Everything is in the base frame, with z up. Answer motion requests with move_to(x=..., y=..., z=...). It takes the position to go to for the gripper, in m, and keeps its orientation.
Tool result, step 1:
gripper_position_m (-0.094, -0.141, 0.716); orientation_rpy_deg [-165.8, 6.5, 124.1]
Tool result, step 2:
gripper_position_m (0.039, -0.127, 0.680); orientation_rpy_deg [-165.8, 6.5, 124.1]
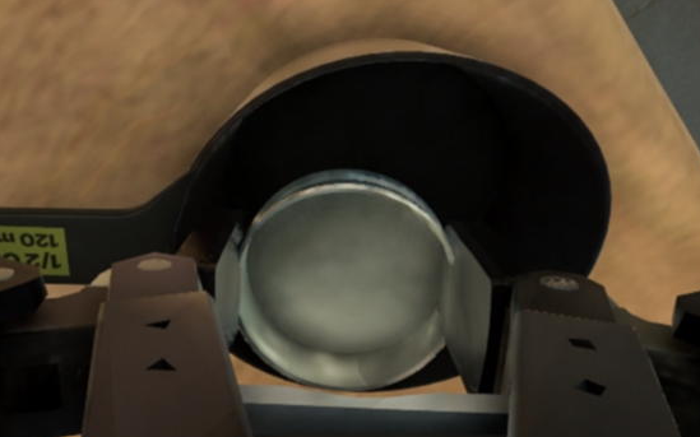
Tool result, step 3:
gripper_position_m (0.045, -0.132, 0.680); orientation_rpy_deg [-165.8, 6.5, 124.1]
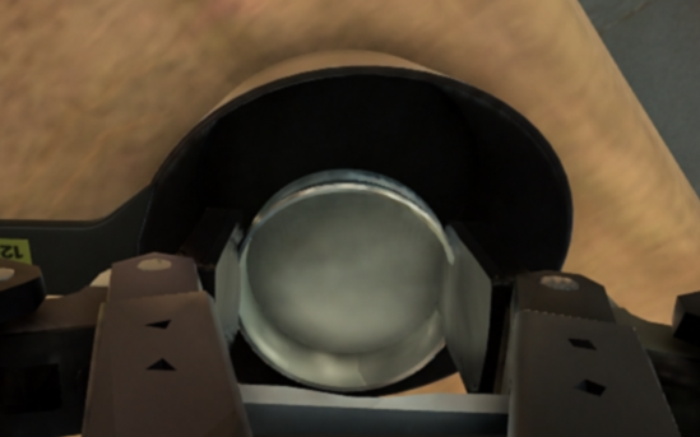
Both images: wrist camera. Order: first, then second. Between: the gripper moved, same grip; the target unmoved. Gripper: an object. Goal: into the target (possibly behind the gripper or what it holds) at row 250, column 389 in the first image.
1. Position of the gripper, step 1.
(-0.094, -0.141, 0.716)
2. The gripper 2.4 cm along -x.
move_to(x=0.021, y=-0.132, z=0.680)
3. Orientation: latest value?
[-165.8, 6.5, 124.1]
